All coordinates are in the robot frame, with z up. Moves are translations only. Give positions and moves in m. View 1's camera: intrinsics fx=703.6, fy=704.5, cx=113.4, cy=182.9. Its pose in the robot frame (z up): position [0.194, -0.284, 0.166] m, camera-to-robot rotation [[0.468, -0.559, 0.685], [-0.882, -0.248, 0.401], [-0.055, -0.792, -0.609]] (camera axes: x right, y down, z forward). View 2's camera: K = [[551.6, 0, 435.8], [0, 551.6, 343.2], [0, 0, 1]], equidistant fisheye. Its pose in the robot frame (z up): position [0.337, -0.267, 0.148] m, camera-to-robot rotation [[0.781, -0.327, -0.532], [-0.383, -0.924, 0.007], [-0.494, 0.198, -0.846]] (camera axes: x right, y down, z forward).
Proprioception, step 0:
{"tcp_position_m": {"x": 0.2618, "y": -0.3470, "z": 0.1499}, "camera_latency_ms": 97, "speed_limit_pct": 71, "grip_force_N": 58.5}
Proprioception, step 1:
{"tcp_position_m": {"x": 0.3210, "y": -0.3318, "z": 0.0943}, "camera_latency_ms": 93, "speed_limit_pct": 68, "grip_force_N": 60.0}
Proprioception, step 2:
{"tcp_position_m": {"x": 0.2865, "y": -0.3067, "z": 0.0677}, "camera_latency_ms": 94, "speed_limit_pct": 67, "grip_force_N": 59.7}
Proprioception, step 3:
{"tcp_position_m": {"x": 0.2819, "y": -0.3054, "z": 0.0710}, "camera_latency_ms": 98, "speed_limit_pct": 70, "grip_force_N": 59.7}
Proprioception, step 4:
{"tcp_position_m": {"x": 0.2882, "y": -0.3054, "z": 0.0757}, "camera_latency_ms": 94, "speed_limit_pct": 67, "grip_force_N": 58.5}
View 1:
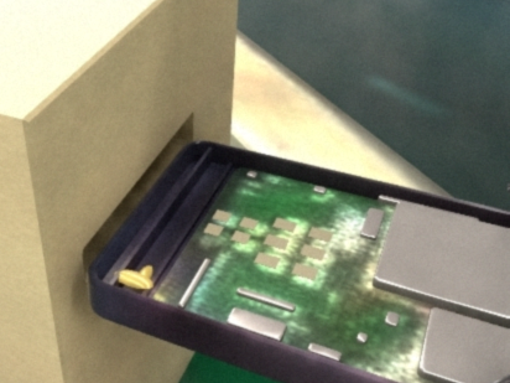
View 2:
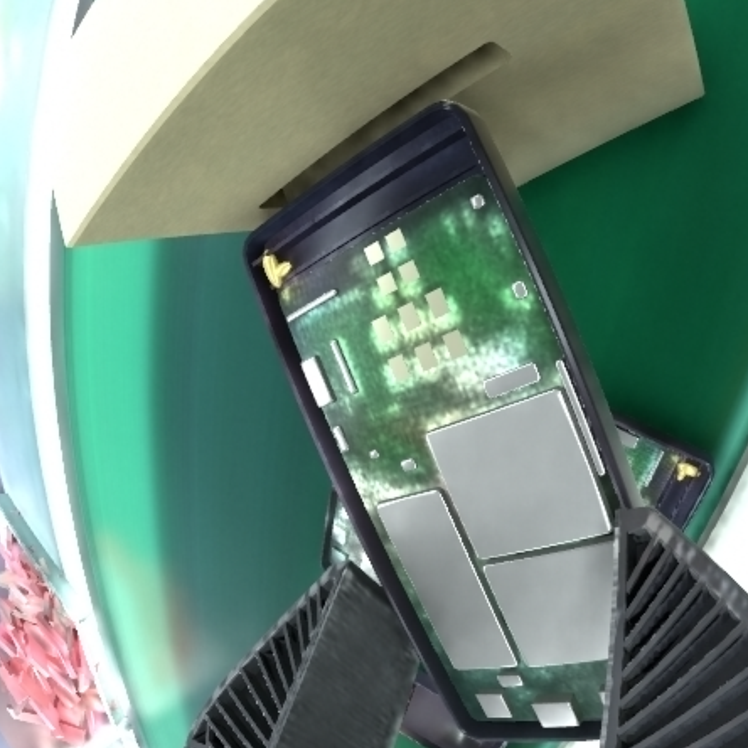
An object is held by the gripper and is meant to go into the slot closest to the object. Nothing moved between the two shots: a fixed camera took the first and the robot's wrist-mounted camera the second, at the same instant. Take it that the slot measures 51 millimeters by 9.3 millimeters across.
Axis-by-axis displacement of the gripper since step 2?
{"x": 0.0017, "y": 0.0013, "z": 0.0080}
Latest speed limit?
67%
